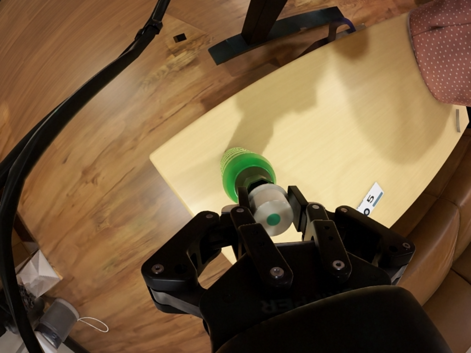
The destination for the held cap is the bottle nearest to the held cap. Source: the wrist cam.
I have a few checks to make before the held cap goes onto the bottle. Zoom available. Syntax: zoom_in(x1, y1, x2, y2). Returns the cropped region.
zoom_in(220, 150, 320, 250)
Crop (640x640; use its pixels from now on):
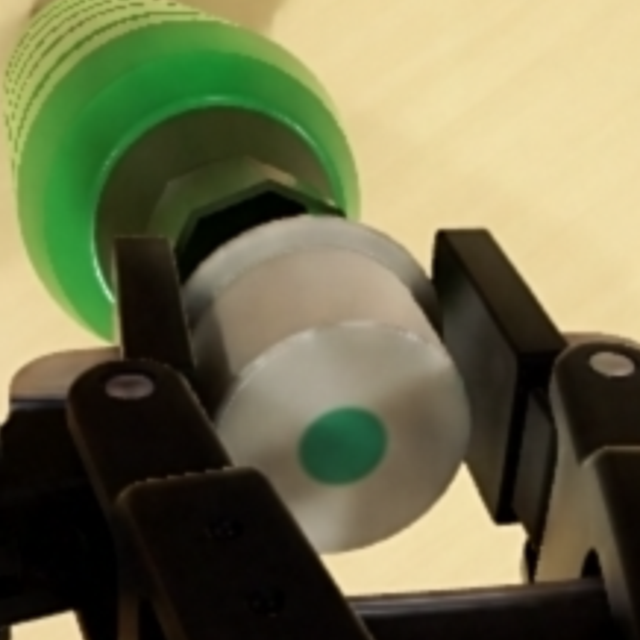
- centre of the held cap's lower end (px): [302, 348]
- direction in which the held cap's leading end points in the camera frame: [-0.06, -0.34, 0.94]
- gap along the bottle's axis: 14.0 mm
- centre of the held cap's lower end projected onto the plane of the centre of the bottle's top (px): [276, 316]
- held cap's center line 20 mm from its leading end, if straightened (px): [346, 404]
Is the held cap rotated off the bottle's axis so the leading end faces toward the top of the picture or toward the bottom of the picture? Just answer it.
up
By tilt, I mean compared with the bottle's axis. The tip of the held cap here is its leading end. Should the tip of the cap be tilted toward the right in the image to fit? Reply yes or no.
no
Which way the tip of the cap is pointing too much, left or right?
It points too much to the right.
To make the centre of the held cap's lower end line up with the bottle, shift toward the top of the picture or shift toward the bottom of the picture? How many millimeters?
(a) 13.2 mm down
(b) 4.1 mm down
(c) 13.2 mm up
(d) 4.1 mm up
d
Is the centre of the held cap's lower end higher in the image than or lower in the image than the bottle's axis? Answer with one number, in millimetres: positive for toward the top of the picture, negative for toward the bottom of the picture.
-4.1
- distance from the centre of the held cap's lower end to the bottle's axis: 4.5 mm
